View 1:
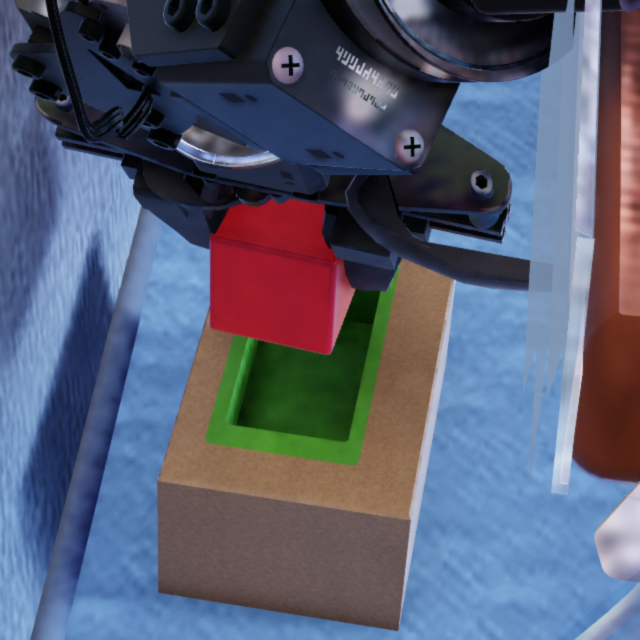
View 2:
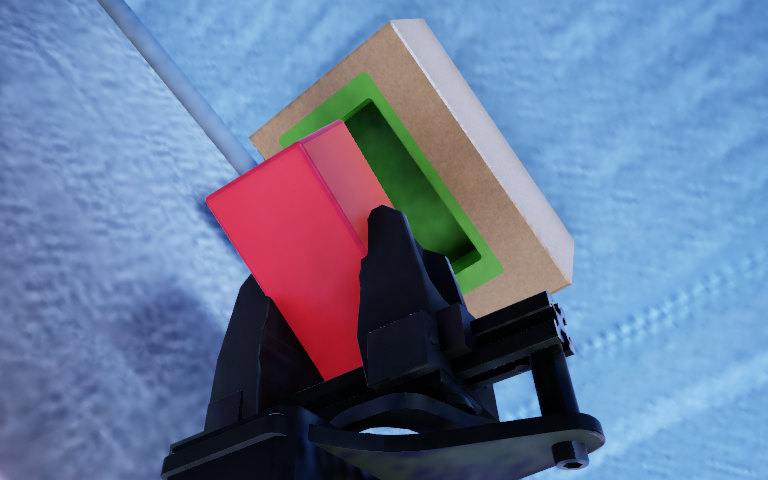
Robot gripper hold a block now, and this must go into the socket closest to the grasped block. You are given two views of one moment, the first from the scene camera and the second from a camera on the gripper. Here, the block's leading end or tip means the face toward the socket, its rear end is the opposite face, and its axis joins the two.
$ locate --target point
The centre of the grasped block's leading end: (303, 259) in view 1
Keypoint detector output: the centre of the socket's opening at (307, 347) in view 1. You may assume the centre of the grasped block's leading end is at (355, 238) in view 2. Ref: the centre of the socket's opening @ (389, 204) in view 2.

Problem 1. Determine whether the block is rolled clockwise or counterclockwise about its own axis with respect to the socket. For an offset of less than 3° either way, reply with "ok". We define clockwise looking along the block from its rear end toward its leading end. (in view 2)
Clockwise

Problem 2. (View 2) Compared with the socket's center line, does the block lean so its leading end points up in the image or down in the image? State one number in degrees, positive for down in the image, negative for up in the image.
-1

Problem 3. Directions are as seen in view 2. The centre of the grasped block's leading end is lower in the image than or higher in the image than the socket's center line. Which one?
Lower

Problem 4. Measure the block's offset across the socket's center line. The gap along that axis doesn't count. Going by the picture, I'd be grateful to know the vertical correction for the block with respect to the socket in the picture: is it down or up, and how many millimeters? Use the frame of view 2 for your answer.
Up, 1.6 mm

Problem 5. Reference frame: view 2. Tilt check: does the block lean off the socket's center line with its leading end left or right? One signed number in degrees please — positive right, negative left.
-1
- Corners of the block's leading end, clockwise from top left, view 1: (279, 169), (392, 193), (330, 357), (208, 330)
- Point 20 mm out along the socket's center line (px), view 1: (310, 289)
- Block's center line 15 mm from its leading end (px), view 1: (305, 213)
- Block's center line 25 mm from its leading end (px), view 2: (323, 273)
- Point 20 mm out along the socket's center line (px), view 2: (370, 222)
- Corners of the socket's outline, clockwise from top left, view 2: (298, 151), (369, 96), (483, 258), (407, 302)
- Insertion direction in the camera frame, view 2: [0.28, -0.32, 0.91]
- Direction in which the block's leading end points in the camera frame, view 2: [0.27, -0.34, 0.90]
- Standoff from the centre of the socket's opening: 2.97 cm
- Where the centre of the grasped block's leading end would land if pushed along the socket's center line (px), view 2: (385, 208)
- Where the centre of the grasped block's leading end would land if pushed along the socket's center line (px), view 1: (298, 347)
